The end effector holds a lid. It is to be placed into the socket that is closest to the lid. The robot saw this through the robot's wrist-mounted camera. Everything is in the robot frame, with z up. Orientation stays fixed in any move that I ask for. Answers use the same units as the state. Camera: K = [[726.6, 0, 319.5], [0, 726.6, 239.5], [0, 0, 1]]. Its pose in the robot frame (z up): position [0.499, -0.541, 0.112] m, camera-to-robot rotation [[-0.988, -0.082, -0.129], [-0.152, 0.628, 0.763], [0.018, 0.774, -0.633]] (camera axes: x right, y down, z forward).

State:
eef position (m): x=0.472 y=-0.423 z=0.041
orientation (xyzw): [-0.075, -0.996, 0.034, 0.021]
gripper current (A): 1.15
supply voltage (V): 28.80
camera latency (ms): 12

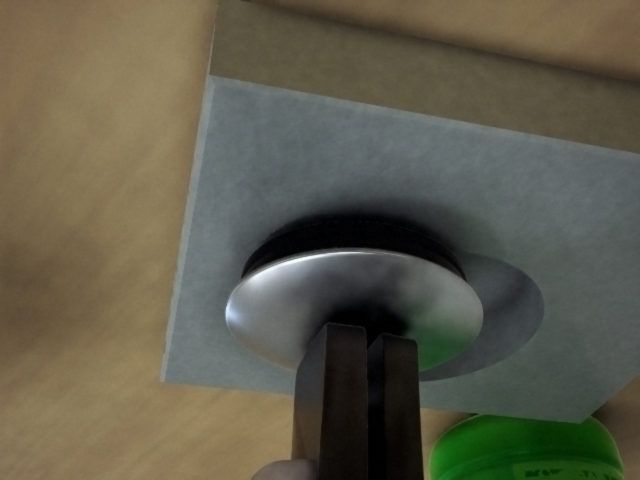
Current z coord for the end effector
0.041

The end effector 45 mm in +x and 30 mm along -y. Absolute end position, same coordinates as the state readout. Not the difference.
x=0.517 y=-0.453 z=0.041

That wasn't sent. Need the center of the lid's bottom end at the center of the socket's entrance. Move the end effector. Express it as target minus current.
x=-0.019 y=0.016 z=-0.003
